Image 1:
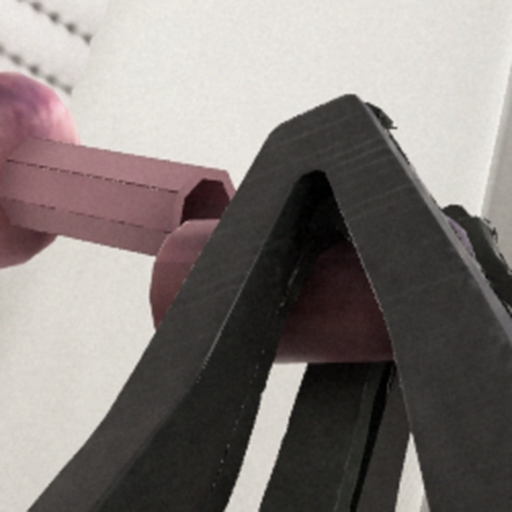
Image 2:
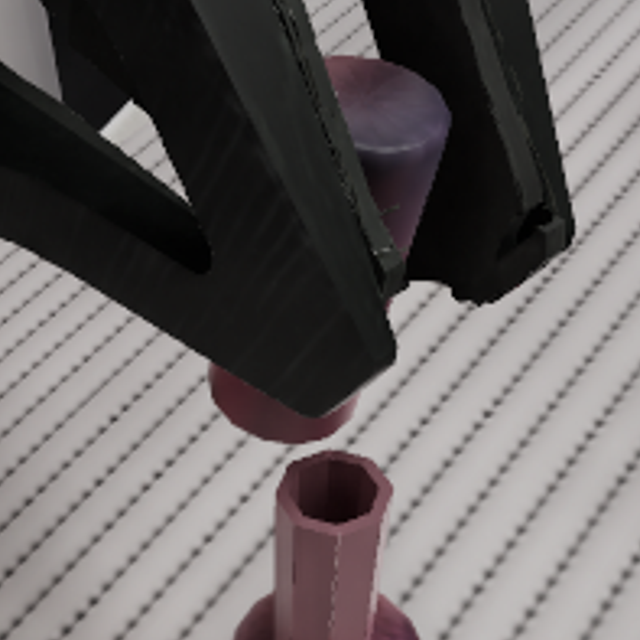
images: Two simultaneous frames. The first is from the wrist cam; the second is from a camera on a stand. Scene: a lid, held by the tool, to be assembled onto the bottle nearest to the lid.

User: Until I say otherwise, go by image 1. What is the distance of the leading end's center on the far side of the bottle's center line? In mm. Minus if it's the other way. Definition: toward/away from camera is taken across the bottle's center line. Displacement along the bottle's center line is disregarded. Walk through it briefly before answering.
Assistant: Image 1: leading end at (193, 292), bottle at (206, 216)
Image 2: leading end at (280, 392), bottle at (333, 490)
Let g be the gap along the axis, d the offset away from image 1's camera, and s the offset downward in image 1
s ≈ 8.9 mm
In image 1 it looks 0.3 mm out along the axis: 0.76 g + 0.65 d - 0.02 s = 0.3
In image 2 it looks 10.4 mm out along the axis: 0.66 g - 0.71 d + 0.24 s = 10.4
Solving: g = 5.9 mm, d = -6.2 mm
Final answer: -6.2
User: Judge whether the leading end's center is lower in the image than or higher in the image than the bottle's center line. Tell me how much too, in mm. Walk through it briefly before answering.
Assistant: Leading end at (193, 292), bottle at (206, 216)
Gap along the axis ≈ 5.9 mm
Pushed straight on, it lands at (154, 283)
Its miss has a component of 76.6 px down in the image
Scale that way ≈ 8.59 px/mm
Offset = 76.6 / 8.59 = 8.9 mm
Final answer: Lower, 8.9 mm
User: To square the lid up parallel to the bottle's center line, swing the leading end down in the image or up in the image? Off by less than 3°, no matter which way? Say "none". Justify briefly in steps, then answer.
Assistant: Leading end at (193, 292)
20 mm back along its center line: (337, 288)
If it were straight, that would be at (334, 326)
The difference has a component of 36.9 px up in the image
At about 9.53 px/mm, that's 36.9 / 9.53 = 3.9 mm
Its back end leans asin(3.9 / 20) = 11° that way, so its leading end points down in the image
Final answer: Up
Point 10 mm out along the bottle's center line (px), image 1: (271, 229)
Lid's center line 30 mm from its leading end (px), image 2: (350, 140)
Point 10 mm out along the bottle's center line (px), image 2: (338, 424)
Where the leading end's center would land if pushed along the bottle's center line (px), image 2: (279, 430)
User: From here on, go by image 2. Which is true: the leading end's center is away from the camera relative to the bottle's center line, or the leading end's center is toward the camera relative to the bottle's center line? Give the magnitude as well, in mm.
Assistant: Away, 9.0 mm
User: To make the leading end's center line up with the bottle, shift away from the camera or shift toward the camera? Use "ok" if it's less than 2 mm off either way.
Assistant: Toward
